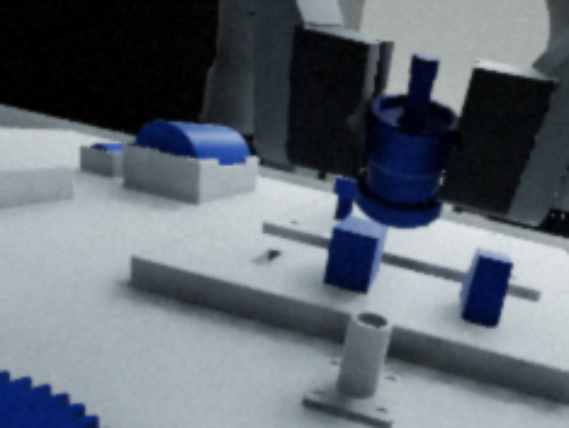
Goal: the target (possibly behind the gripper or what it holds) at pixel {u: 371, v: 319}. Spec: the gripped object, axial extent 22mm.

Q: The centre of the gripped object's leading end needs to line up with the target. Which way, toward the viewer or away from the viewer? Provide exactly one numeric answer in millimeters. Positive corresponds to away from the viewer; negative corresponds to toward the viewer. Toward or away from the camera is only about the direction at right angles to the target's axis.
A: +2
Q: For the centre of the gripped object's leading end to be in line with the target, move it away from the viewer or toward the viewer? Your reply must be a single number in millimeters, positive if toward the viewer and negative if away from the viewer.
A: -2
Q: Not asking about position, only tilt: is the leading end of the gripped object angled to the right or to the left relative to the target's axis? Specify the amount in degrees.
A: 2° right
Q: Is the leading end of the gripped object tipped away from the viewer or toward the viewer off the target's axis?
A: away
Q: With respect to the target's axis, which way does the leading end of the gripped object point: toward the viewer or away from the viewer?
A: away
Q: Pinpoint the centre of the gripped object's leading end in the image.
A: (397, 203)
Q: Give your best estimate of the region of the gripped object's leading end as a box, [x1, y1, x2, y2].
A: [353, 179, 440, 230]
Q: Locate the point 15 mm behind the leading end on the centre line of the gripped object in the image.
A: (415, 112)
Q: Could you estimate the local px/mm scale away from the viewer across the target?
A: 2.1
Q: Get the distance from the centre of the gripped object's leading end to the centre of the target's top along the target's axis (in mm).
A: 22
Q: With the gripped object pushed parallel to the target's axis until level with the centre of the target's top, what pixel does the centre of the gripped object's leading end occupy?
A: (369, 323)
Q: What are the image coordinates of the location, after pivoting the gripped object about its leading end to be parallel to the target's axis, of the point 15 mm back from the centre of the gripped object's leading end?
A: (419, 105)
